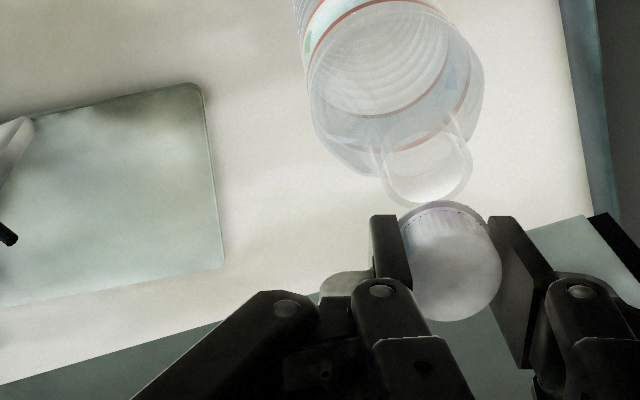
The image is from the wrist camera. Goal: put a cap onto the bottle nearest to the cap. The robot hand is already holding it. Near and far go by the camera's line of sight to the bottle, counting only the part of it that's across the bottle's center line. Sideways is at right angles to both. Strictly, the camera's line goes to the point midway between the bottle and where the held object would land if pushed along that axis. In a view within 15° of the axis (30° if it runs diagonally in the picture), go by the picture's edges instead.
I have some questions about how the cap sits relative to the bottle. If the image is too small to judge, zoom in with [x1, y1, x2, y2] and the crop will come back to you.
[320, 70, 590, 340]
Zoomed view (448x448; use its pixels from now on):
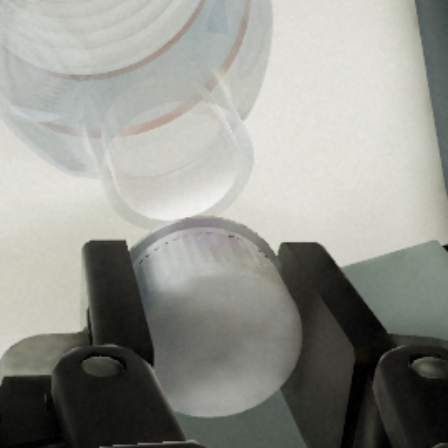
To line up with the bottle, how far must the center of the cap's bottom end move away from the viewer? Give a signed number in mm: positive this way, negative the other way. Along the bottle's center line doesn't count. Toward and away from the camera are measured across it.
-6
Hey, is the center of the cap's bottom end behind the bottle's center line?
yes
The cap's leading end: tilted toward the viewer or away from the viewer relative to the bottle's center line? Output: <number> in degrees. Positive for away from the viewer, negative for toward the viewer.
14
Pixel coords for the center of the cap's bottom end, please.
[197, 294]
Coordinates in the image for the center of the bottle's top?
[177, 168]
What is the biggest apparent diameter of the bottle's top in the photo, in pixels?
131 px
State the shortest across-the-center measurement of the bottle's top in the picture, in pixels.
104 px
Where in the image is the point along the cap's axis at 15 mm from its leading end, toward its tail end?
[214, 341]
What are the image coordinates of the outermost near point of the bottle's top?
[157, 118]
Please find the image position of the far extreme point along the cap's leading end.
[225, 363]
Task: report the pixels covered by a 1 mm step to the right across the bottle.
5.9
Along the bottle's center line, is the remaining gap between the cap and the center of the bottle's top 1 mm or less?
no
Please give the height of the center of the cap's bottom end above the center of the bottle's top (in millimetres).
25 mm
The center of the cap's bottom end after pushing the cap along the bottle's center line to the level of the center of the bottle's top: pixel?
[162, 204]
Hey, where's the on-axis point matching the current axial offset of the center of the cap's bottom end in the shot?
[214, 256]
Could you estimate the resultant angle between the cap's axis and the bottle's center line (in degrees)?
14°
